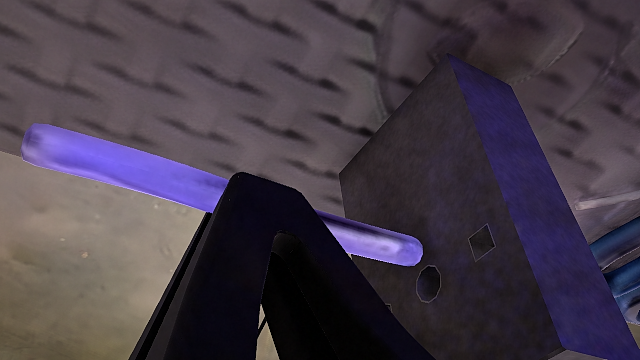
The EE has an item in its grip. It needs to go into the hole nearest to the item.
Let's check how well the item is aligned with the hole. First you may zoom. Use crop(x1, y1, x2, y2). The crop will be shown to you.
crop(270, 170, 460, 360)
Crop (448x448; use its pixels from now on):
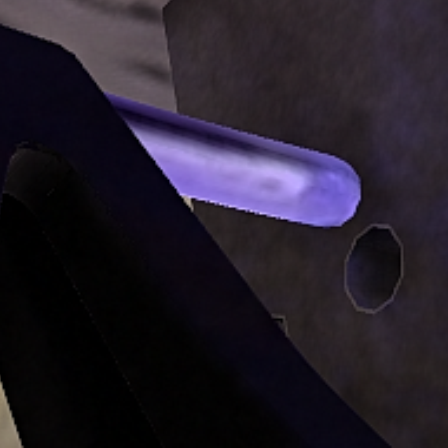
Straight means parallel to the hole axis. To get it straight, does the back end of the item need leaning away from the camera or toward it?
Away from the camera
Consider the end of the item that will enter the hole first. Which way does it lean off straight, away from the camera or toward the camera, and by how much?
Away from the camera, 4°
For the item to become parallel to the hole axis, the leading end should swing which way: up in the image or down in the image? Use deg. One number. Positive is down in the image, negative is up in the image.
1
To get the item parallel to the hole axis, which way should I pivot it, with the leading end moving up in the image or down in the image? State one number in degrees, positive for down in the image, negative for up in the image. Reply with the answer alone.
1
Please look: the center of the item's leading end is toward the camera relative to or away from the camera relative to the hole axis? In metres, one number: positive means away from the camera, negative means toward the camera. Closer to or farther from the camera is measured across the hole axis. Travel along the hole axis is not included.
-0.0006
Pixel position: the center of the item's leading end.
(344,196)
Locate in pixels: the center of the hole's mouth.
(373,268)
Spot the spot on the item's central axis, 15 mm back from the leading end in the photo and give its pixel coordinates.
(222,161)
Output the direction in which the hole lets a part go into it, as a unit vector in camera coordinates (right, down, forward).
[0.85, 0.29, 0.45]
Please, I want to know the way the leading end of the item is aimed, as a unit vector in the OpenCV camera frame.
[0.81, 0.27, 0.51]
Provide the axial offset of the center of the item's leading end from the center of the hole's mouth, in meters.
0.0061 m
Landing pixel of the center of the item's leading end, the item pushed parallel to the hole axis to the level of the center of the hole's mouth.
(392,211)
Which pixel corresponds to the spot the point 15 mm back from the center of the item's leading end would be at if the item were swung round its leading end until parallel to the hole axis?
(215,157)
